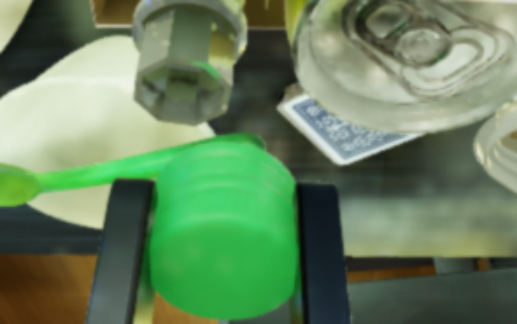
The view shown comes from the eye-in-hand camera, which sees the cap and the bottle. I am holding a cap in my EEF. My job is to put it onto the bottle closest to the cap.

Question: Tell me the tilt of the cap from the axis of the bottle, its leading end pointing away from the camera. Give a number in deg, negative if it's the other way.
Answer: 9
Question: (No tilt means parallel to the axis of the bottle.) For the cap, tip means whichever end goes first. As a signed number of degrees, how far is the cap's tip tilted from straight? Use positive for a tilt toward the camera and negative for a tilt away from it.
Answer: -9°
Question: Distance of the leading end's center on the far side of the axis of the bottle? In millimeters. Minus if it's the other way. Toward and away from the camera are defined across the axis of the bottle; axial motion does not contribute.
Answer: 4.0
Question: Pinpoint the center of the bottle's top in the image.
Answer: (181, 93)
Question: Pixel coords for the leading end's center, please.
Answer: (226, 188)
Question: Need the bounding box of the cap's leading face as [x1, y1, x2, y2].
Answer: [156, 136, 295, 236]
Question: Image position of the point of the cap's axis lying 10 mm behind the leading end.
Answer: (224, 233)
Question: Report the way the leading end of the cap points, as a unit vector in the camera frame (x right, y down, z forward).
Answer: [0.06, -0.50, 0.86]
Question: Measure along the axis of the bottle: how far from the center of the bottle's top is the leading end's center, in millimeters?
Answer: 18.6 mm
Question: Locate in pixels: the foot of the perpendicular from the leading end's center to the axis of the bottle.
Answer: (172, 170)
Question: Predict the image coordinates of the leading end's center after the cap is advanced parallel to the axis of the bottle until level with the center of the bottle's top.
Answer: (229, 110)
